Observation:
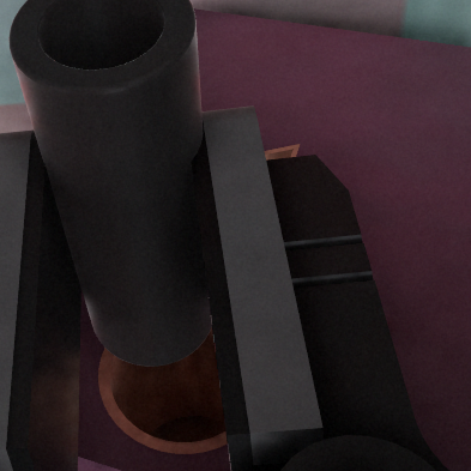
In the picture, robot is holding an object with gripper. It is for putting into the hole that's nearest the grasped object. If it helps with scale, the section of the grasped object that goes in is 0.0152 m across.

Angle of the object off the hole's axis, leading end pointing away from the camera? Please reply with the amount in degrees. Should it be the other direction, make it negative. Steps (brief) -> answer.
If it were straight, the object would be seen about 34° from end-on
It's seen about 33° from end-on
Its tail end leans 34 - 33 = 1° towards the camera, so its leading end points away from the camera
So: 1

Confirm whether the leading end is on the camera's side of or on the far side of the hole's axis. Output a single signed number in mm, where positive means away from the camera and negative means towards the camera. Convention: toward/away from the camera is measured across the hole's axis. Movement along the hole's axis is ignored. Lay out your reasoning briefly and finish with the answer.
Leading end at (152, 315), hole at (182, 373)
Gap along the axis ≈ 11.7 mm
Pushed straight in, it lands at (161, 370)
Its miss has a component of 5.3 px away from the camera
Scale that way ≈ 7.46 px/mm
Offset = 5.3 / 7.46 = 0.7 mm
So: 0.7
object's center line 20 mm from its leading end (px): (133, 204)
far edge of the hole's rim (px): (173, 311)
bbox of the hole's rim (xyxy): [110, 311, 257, 441]
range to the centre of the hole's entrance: 13.6 cm
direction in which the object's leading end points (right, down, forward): [0.18, 0.73, 0.66]
